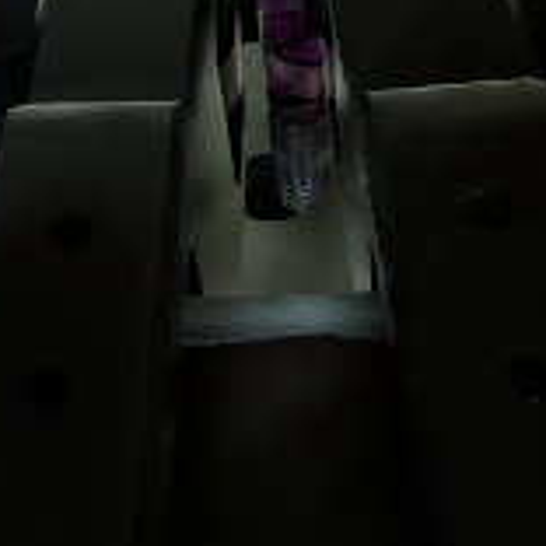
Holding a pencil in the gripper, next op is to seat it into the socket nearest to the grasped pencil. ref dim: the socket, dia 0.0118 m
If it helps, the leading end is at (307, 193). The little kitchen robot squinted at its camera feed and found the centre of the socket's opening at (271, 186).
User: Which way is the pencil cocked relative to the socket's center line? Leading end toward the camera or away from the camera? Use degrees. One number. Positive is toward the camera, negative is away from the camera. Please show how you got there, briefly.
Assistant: Leading end at (307, 193)
30 mm back along its center line: (293, 39)
If it were straight, that would be at (290, 27)
The difference has a component of 11.5 px toward the camera
At about 5.74 px/mm, that's 11.5 / 5.74 = 2.0 mm
Its rear end leans asin(2.0 / 30) = 4° that way, so its leading end points away from the camera
Answer: -4

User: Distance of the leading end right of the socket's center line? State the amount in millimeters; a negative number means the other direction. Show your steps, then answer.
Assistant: Leading end at (307, 193), socket at (271, 186)
Gap along the axis ≈ 0.4 mm
Pushed straight in, it lands at (307, 195)
Its miss has a component of 35.3 px right
Scale that way ≈ 7.47 px/mm
Offset = 35.3 / 7.47 = 4.7 mm
Answer: 4.7

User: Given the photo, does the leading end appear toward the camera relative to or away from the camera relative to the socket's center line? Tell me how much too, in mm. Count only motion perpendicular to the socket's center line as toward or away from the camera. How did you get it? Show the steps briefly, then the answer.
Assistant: Leading end at (307, 193), socket at (271, 186)
Gap along the axis ≈ 0.4 mm
Pushed straight in, it lands at (307, 195)
Its miss has a component of 11.6 px toward the camera
Scale that way ≈ 5.86 px/mm
Offset = 11.6 / 5.86 = 2.0 mm
Answer: Toward, 2.0 mm
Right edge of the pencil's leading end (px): (338, 190)
